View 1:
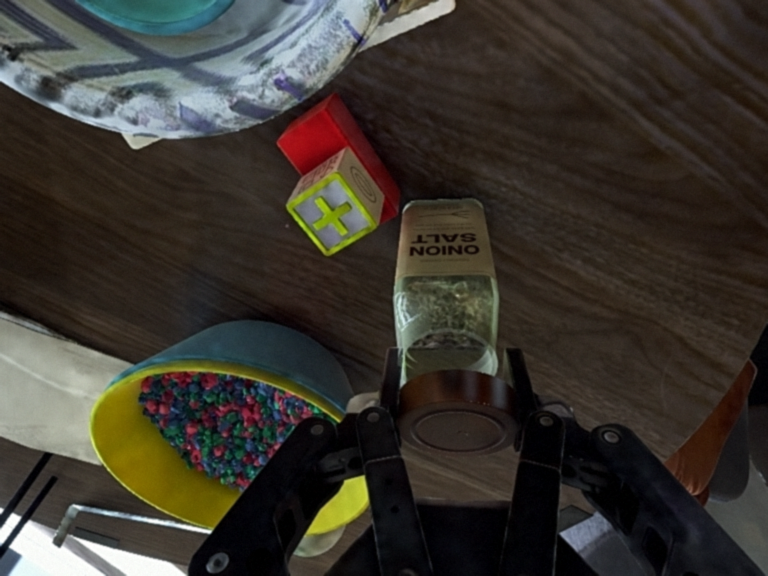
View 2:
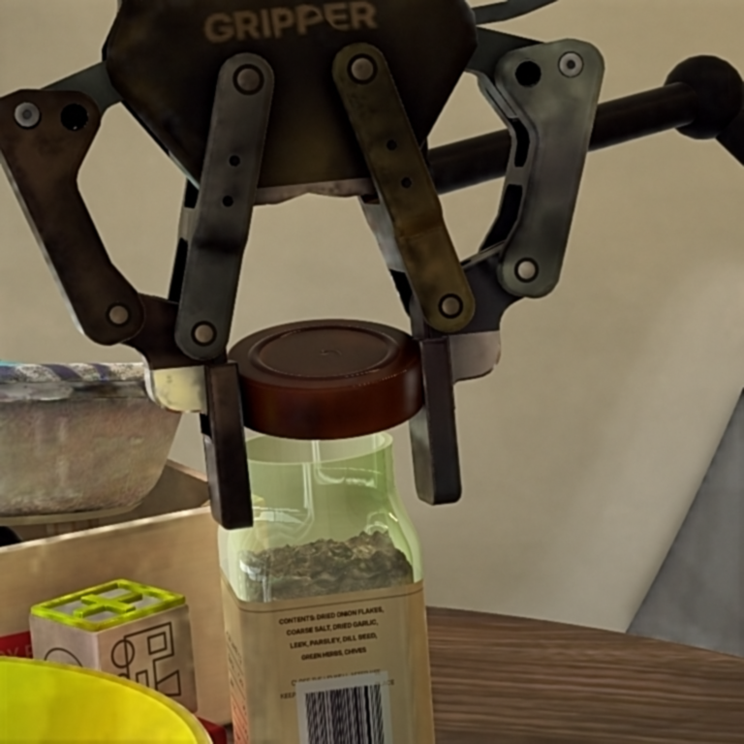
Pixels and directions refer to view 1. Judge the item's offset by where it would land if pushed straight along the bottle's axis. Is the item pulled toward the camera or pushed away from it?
pushed
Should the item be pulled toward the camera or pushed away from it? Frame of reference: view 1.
pulled
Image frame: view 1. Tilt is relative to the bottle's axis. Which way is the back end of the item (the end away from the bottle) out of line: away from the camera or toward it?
Away from the camera
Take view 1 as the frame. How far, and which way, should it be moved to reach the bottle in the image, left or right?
3.1 mm left
